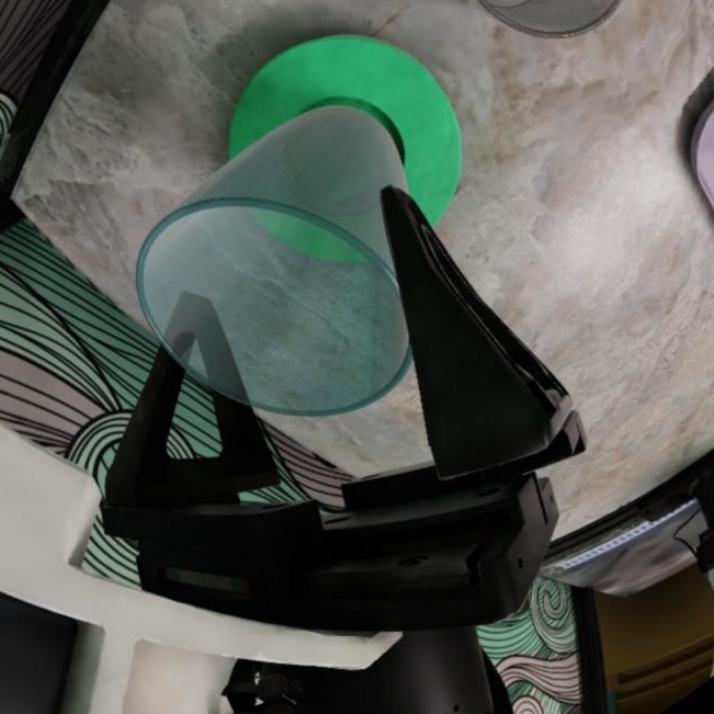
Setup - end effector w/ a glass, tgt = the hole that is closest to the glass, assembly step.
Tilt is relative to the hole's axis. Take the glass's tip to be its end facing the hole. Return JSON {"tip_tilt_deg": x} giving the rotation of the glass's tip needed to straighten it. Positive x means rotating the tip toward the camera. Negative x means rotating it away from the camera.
{"tip_tilt_deg": -6.2}
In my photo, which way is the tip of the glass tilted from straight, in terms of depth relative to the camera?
Toward the camera
